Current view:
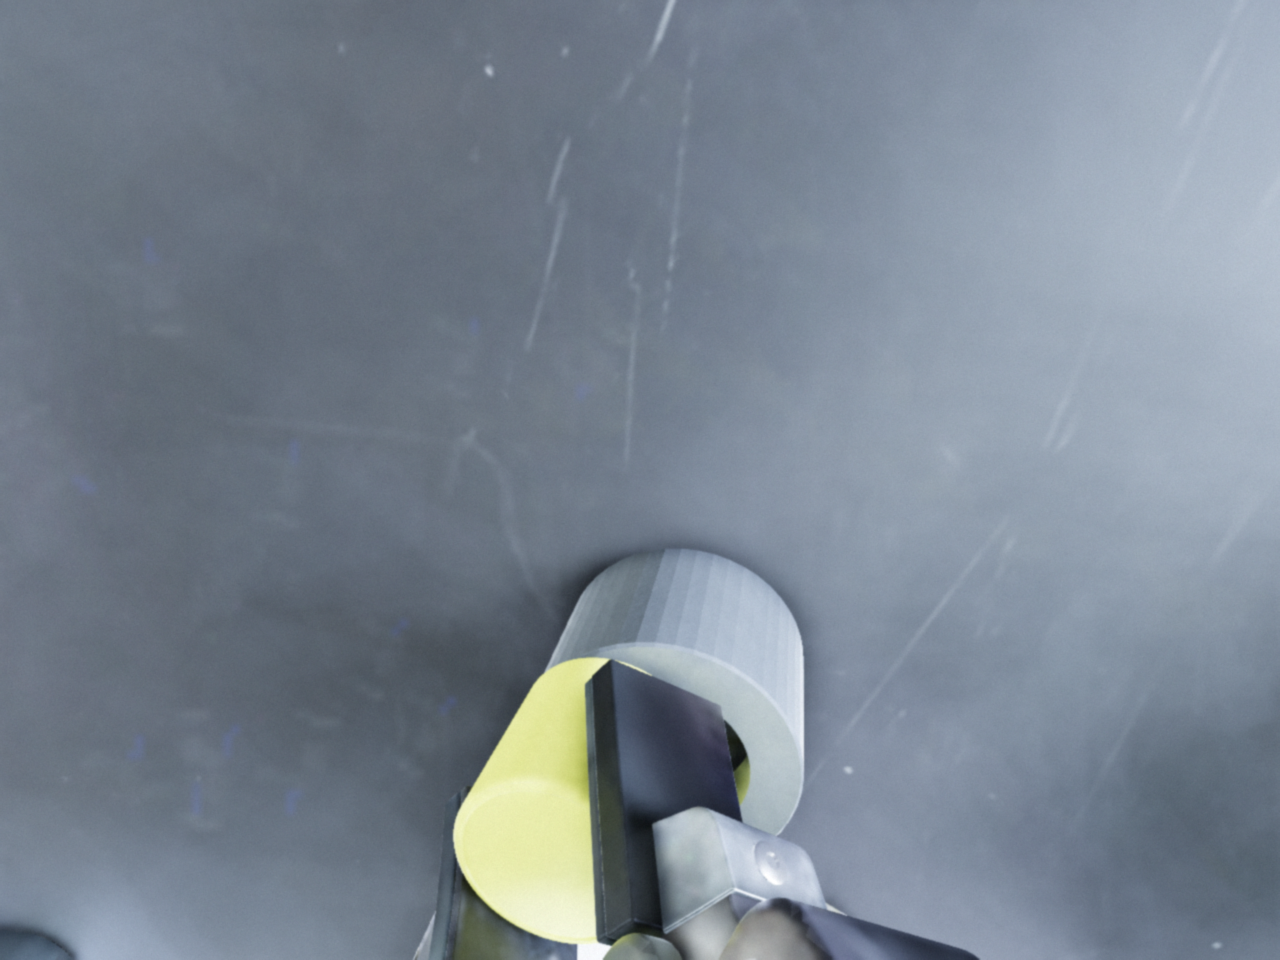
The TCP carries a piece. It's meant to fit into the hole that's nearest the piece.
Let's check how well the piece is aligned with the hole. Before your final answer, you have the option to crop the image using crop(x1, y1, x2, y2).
crop(280, 410, 830, 960)
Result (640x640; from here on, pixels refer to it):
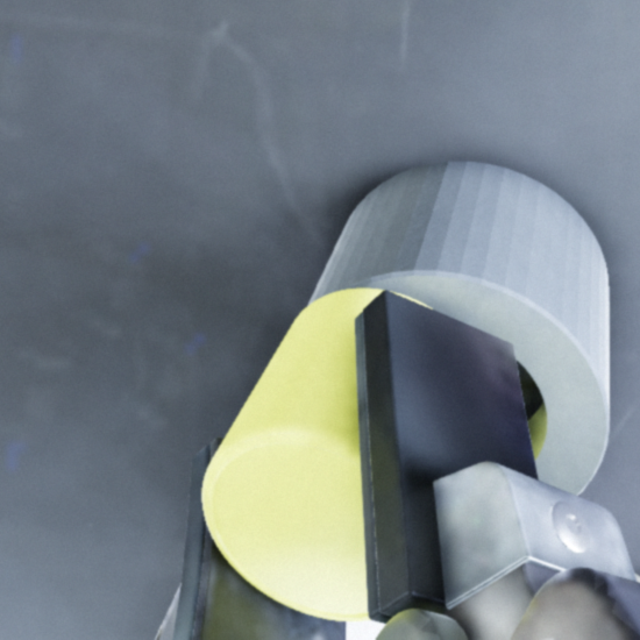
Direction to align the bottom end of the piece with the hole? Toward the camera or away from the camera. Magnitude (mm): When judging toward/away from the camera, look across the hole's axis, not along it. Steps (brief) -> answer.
Leading end at (382, 375), hole at (440, 413)
Gap along the axis ≈ 1.4 mm
Pushed straight in, it lands at (384, 369)
Its miss has a component of 26.7 px toward the camera
Scale that way ≈ 5.27 px/mm
Offset = 26.7 / 5.27 = 5.1 mm
Answer: Away, 5.1 mm
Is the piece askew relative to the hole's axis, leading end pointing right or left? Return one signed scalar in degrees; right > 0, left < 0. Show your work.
Leading end at (382, 375)
20 mm back along its center line: (338, 477)
If it were straight, that would be at (349, 479)
The difference has a component of 11.6 px left
At about 7.86 px/mm, that's 11.6 / 7.86 = 1.5 mm
Its rear end leans asin(1.5 / 20) = 4° that way, so its leading end points right
Answer: 4
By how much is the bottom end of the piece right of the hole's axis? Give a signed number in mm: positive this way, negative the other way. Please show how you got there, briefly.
Leading end at (382, 375), hole at (440, 413)
Gap along the axis ≈ 1.4 mm
Pushed straight in, it lands at (384, 369)
Its miss has a component of 65.3 px left
Scale that way ≈ 6.78 px/mm
Offset = 65.3 / 6.78 = 9.6 mm
Answer: -9.6
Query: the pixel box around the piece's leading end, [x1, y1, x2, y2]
[285, 287, 484, 457]
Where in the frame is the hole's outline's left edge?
(338, 383)
